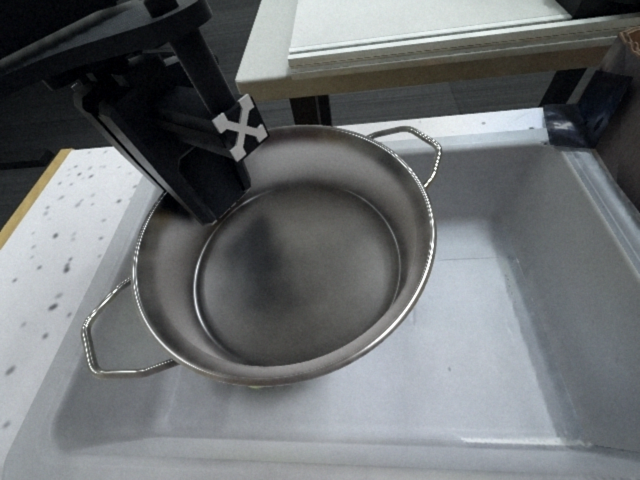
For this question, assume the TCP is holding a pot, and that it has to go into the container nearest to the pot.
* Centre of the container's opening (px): (346, 266)
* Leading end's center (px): (295, 262)
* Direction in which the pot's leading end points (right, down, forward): [0.13, 0.54, 0.83]
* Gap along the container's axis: 0.0296 m
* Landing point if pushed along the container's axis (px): (307, 292)

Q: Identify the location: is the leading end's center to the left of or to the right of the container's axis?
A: Left

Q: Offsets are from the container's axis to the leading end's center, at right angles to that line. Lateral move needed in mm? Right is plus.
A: 21.1 mm

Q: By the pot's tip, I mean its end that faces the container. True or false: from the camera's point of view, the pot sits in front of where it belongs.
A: True

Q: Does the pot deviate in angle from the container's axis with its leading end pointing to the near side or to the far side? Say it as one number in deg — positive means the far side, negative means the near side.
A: 0
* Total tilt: 0°
